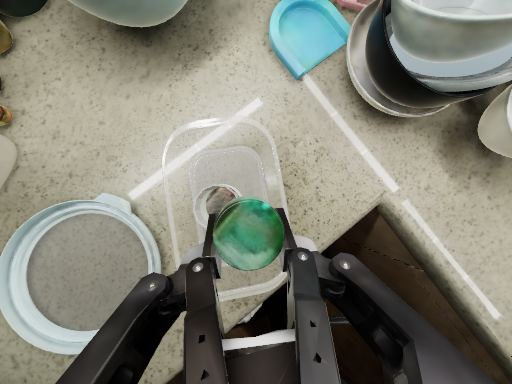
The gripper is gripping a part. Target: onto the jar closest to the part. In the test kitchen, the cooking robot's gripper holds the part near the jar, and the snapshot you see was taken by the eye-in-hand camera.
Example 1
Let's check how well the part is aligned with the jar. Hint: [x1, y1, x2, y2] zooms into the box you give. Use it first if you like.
[160, 150, 350, 340]
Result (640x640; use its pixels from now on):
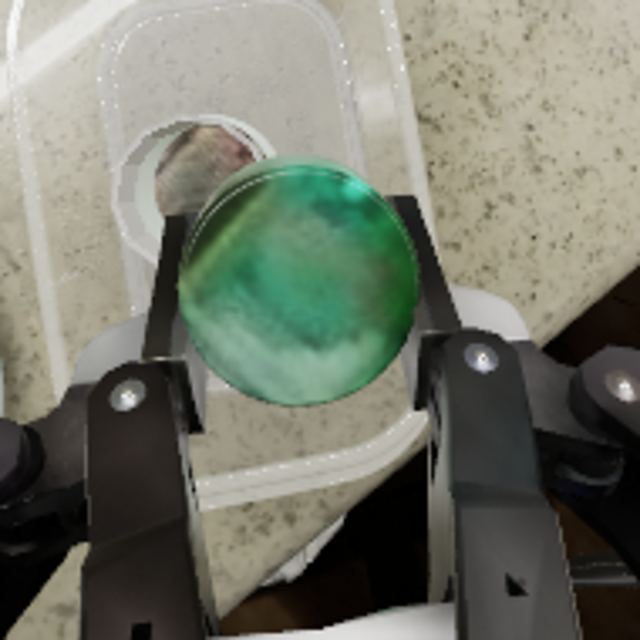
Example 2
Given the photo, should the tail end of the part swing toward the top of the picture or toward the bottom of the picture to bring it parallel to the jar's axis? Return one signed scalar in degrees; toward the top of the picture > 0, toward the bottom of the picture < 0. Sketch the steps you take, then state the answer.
Leading end at (297, 259)
10 mm back along its center line: (299, 275)
If it were straight, that would be at (298, 268)
The difference has a component of 7.3 px toward the bottom of the picture
At about 5.66 px/mm, that's 7.3 / 5.66 = 1.3 mm
Its tail end leans asin(1.3 / 10) = 7° that way, so its leading end points toward the top of the picture
Answer: +7
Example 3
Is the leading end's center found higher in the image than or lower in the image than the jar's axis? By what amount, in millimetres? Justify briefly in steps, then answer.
Leading end at (297, 259), jar at (191, 193)
Gap along the axis ≈ 19.0 mm
Pushed straight on, it lands at (296, 246)
Its miss has a component of 53.9 px toward the bottom of the picture
Scale that way ≈ 4.42 px/mm
Offset = 53.9 / 4.42 = 12.2 mm
Answer: 12.2 mm lower
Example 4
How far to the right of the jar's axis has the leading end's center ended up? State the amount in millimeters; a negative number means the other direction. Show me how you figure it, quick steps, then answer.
Leading end at (297, 259), jar at (191, 193)
Gap along the axis ≈ 19.0 mm
Pushed straight on, it lands at (296, 246)
Its miss has a component of 105.1 px to the right
Scale that way ≈ 4.42 px/mm
Offset = 105.1 / 4.42 = 23.8 mm
Answer: +23.8
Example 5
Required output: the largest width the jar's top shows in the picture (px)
160
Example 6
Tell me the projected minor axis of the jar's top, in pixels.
156
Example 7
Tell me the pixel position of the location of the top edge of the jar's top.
(192, 114)
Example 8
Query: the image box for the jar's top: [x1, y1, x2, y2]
[111, 115, 270, 273]
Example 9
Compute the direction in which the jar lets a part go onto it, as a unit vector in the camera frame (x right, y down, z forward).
[-0.06, 0.05, 1.00]
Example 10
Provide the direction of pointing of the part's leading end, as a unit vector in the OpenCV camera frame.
[-0.08, -0.08, 0.99]
